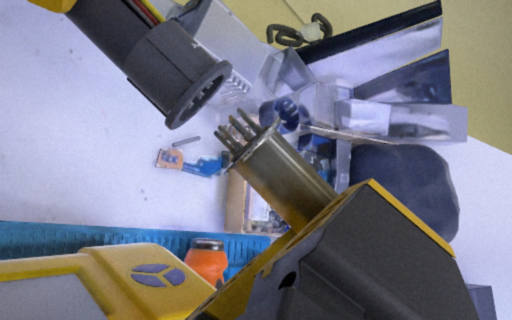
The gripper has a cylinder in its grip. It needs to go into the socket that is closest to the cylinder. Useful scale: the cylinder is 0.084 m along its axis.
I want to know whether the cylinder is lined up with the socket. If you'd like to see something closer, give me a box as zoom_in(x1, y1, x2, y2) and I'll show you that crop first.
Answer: zoom_in(150, 0, 380, 230)
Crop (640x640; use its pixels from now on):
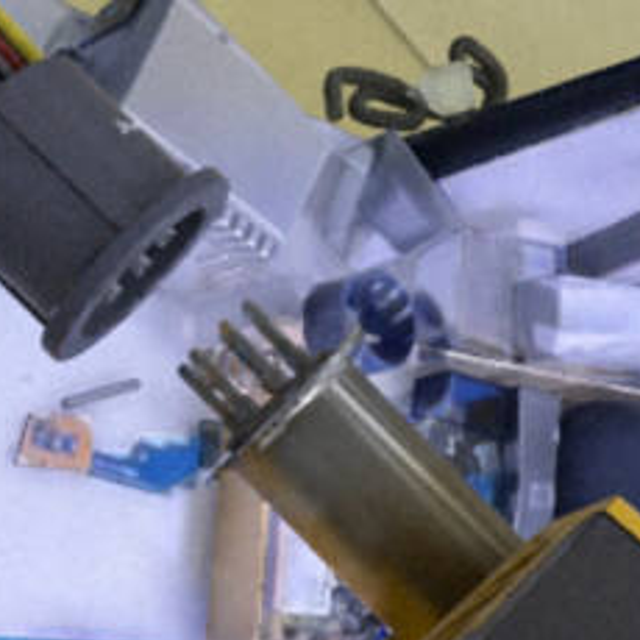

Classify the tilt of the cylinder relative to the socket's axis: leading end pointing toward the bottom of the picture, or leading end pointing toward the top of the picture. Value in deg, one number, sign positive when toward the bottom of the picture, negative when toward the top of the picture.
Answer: -2

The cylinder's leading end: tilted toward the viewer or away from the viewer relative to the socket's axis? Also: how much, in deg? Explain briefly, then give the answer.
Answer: If it were straight, the cylinder would be seen about 85° from end-on
It's seen about 86° from end-on
Its tail end leans 86 - 85 = 1° away from the viewer, so its leading end points toward the viewer
=> Toward, 1°

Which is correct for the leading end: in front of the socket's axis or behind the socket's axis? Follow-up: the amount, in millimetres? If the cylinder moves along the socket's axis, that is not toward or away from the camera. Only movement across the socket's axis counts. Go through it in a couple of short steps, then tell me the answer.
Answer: Leading end at (213, 333), socket at (144, 273)
Gap along the axis ≈ 9.8 mm
Pushed straight in, it lands at (159, 280)
Its miss has a component of 15.3 px away from the viewer
Scale that way ≈ 1.26 px/mm
Offset = 15.3 / 1.26 = 12.1 mm
=> Behind, 12.1 mm
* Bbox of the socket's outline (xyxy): [82, 208, 206, 337]
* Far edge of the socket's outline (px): (154, 282)
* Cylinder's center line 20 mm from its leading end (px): (320, 443)
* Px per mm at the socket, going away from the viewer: 1.4
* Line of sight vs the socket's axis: 81°
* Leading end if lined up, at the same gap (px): (202, 330)
